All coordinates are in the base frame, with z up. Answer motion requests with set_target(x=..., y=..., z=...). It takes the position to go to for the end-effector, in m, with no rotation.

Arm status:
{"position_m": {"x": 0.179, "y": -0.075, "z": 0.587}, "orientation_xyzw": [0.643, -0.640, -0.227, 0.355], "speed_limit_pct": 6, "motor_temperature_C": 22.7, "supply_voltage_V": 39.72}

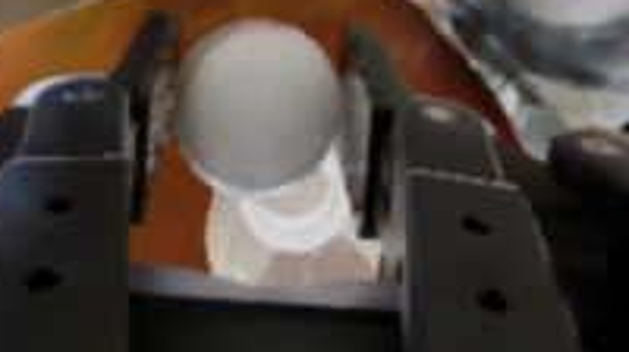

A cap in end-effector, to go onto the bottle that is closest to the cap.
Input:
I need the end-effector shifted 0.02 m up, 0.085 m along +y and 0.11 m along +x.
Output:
set_target(x=0.289, y=0.010, z=0.607)
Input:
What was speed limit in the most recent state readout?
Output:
6%
